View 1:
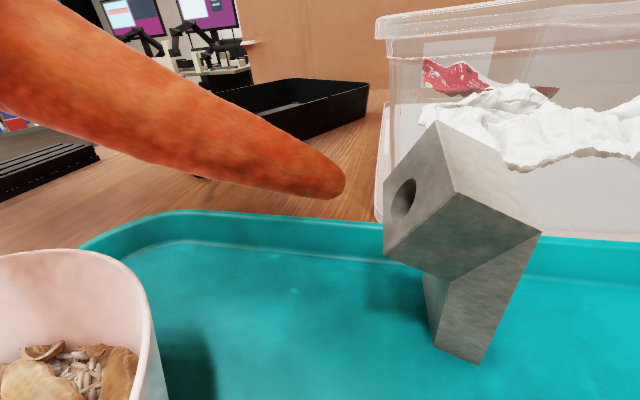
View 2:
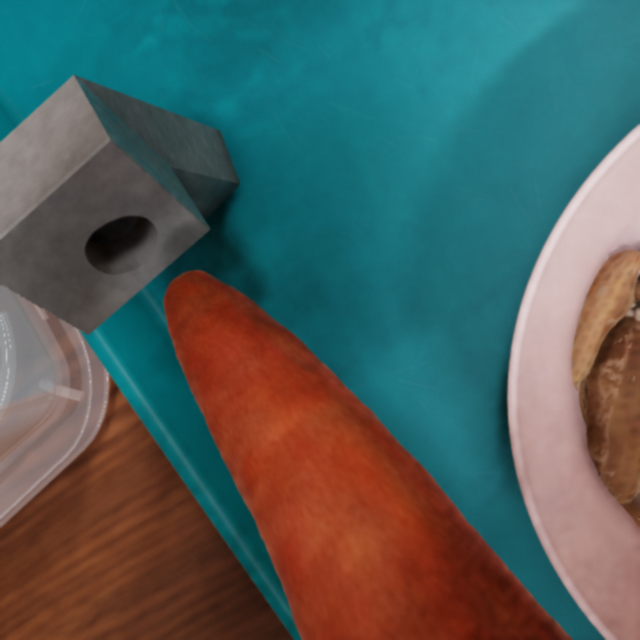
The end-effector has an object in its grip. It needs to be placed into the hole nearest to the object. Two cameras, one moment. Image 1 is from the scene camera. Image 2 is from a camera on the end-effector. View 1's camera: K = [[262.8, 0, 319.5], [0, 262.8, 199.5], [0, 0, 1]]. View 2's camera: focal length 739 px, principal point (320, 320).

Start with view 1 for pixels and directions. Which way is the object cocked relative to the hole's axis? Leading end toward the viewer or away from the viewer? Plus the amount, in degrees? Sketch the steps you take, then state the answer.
Leading end at (344, 189)
50 mm back along its center line: (147, 102)
If it were straight, that would be at (155, 106)
The difference has a component of 9.3 px toward the viewer
At about 2.45 px/mm, that's 9.3 / 2.45 = 3.8 mm
Its rear end leans asin(3.8 / 50) = 4° that way, so its leading end points away from the viewer
Final answer: 4 deg away
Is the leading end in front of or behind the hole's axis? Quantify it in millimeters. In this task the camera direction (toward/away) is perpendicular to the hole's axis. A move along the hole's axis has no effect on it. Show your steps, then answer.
View 1: leading end at (344, 189), hole at (403, 199)
View 2: leading end at (183, 282), hole at (122, 245)
Let g be the gap along the axis, d the offset away from view 1's camera, and s the offset downward in view 1
s ≈ 3.9 mm
In view 1 it looks 14.6 mm out along the axis: 0.91 g + 0.42 d - 0.01 s = 14.6
In view 2 it looks 6.2 mm across the axis (right is positive): -0.5 d + 0.86 s = 6.2
Solving: g = 18.7 mm, d = -5.7 mm
Final answer: 5.7 mm in front
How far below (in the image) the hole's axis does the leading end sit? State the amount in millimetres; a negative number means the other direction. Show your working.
Leading end at (344, 189), hole at (403, 199)
Gap along the axis ≈ 18.9 mm
Pushed straight in, it lands at (405, 215)
Its miss has a component of 13.5 px toward the bottom of the picture
Scale that way ≈ 3.5 px/mm
Offset = 13.5 / 3.5 = 3.9 mm
Final answer: 3.9
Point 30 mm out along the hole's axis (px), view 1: (310, 158)
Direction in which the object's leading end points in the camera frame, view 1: [0.90, 0.37, 0.23]
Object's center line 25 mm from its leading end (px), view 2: (243, 376)
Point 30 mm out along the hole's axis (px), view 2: (177, 353)
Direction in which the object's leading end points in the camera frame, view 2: [-0.48, -0.59, 0.66]
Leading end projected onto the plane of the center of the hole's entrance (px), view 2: (148, 219)
